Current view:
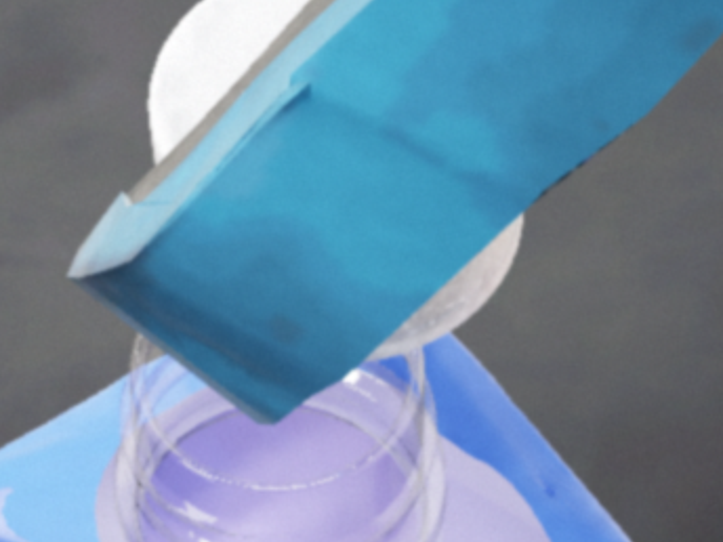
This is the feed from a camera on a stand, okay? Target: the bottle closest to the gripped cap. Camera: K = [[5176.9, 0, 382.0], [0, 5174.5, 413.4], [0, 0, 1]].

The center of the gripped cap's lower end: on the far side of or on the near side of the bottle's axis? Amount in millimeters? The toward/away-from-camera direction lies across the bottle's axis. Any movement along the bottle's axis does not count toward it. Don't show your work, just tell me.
14.3 mm to the far side
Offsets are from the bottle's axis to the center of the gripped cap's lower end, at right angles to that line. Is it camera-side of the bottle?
No.
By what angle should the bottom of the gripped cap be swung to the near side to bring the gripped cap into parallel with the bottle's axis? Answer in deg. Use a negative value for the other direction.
-1
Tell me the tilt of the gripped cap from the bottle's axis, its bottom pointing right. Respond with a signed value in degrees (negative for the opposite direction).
7
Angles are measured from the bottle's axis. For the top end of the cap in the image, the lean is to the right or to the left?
left
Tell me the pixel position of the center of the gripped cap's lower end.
(342, 218)
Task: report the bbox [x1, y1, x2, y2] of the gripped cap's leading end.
[163, 76, 521, 365]
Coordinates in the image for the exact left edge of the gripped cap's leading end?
(162, 219)
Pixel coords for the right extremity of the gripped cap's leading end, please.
(523, 216)
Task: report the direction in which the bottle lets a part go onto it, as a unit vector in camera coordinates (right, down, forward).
[-0.05, 0.56, 0.83]
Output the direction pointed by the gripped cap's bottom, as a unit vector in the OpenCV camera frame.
[0.07, 0.57, 0.82]
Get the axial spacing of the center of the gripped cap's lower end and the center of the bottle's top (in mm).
8.8
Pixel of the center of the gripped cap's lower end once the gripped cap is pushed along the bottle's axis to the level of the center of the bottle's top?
(339, 263)
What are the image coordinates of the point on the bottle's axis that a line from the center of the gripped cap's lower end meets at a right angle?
(280, 318)
